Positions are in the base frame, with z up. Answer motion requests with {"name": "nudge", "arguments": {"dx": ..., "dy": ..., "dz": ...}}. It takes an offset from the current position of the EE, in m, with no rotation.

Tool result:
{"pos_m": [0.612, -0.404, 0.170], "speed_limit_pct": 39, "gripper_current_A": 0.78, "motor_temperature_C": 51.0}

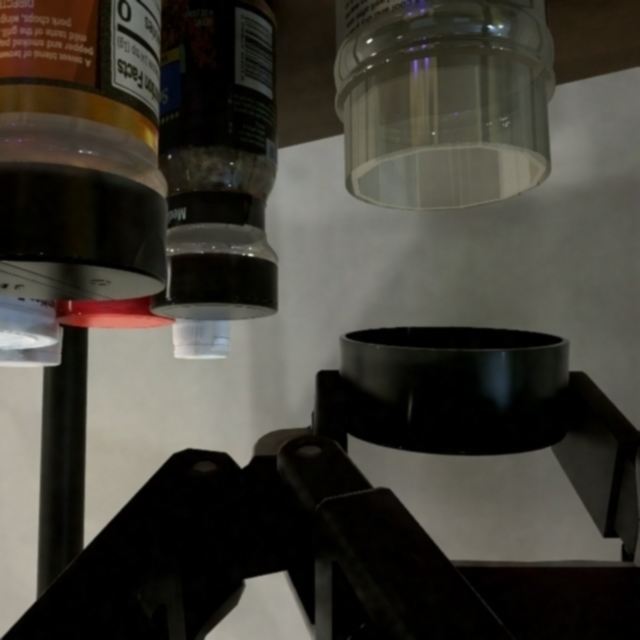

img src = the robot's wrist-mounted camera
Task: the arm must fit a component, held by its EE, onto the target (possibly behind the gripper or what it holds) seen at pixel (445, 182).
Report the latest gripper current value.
0.78 A
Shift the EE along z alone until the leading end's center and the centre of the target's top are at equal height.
{"name": "nudge", "arguments": {"dx": 0.000, "dy": 0.000, "dz": -0.039}}
